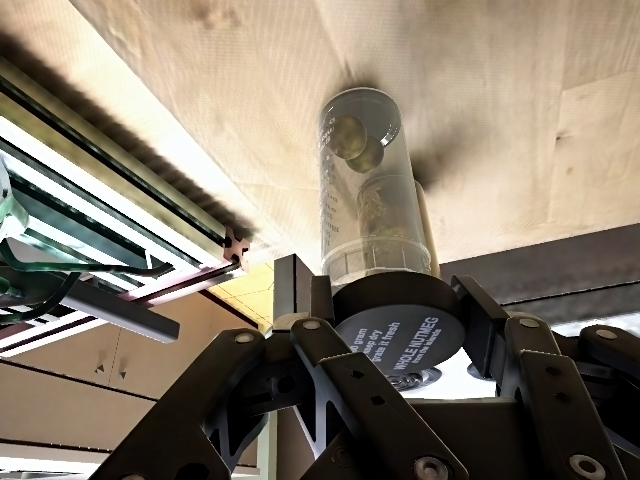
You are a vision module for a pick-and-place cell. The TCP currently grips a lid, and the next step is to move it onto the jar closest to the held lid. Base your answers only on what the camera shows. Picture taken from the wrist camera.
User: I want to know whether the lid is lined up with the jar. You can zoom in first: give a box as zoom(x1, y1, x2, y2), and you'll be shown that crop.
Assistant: zoom(270, 150, 530, 410)
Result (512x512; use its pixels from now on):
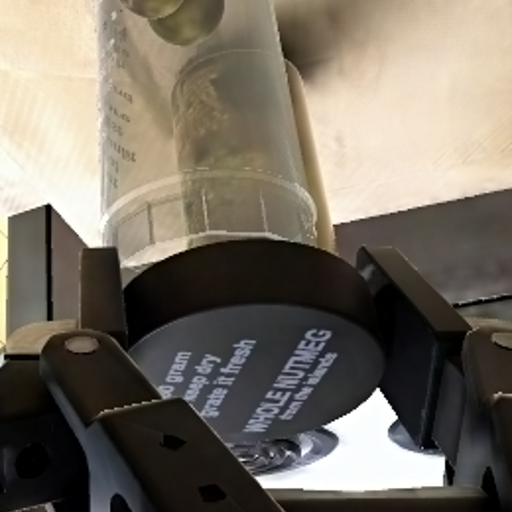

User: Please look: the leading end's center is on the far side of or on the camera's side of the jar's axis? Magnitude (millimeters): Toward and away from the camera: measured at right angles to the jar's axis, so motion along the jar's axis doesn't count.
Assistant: 6.7 mm to the camera's side

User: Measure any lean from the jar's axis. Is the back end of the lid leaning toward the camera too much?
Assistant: Yes
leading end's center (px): [239, 320]
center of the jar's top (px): [213, 281]
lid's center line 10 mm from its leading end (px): [246, 365]
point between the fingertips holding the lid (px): [231, 286]
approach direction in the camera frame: [-0.04, -0.84, 0.54]
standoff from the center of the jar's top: 11.7 mm
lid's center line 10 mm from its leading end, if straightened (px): [246, 370]
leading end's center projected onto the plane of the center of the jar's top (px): [232, 265]
